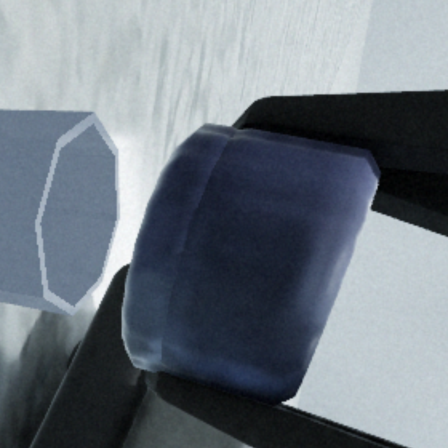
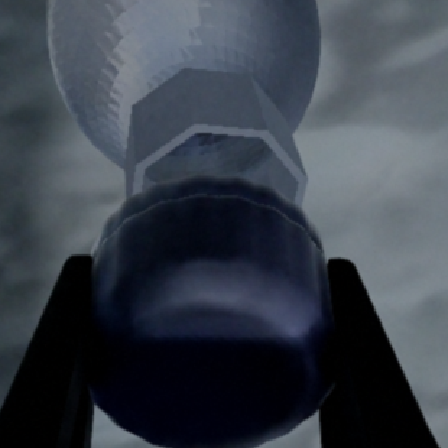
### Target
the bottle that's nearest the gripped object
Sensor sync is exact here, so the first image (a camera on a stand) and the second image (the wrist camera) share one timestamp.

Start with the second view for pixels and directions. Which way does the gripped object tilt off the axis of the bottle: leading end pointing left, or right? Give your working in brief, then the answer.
Leading end at (208, 259)
20 mm back along its center line: (210, 357)
If it were straight, that would be at (222, 346)
The difference has a component of 14.4 px left
At about 7.56 px/mm, that's 14.4 / 7.56 = 1.9 mm
Its back end leans asin(1.9 / 20) = 5° that way, so its leading end points right
Answer: Right

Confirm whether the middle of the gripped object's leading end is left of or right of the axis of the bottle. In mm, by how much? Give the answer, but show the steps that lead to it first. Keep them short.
Leading end at (208, 259), bottle at (217, 203)
Gap along the axis ≈ 12.5 mm
Pushed straight on, it lands at (200, 214)
Its miss has a component of 18.8 px left
Scale that way ≈ 6.28 px/mm
Offset = 18.8 / 6.28 = 3.0 mm
Answer: Left, 3.0 mm

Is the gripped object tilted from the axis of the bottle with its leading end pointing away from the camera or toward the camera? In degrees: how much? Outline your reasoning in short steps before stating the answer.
If it were straight, the gripped object would be seen about 36° from end-on
It's seen about 40° from end-on
Its back end leans 40 - 36 = 4° away from the camera, so its leading end points toward the camera
Answer: Toward, 4 deg

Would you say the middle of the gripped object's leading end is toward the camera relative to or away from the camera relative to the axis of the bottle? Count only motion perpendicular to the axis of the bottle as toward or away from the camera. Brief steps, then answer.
The second view: leading end at (208, 259), bottle at (217, 203)
The first view: leading end at (161, 251), bottle at (83, 220)
Let g be the gap along the axis, d the offset away from the second view's camera, and s the offset to the right in the second view
s ≈ -3.0 mm
In the second view it looks 7.9 mm out along the axis: 0.54 g + 0.84 d + 0.01 s = 7.9
In the first view it looks 12.0 mm out along the axis: 0.91 g + 0.42 d + 0.01 s = 12.0
Solving: g = 12.6 mm, d = 1.3 mm
Answer: Away
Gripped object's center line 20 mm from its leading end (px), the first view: (303, 284)
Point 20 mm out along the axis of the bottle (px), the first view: (214, 235)
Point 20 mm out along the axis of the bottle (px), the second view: (232, 277)
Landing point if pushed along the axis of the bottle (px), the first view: (84, 240)

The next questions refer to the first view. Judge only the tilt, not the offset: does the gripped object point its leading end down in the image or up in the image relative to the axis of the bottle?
Up

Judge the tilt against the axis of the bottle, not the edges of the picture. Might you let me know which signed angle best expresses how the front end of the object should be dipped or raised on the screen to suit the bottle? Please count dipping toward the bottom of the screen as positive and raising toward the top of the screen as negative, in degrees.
+5°
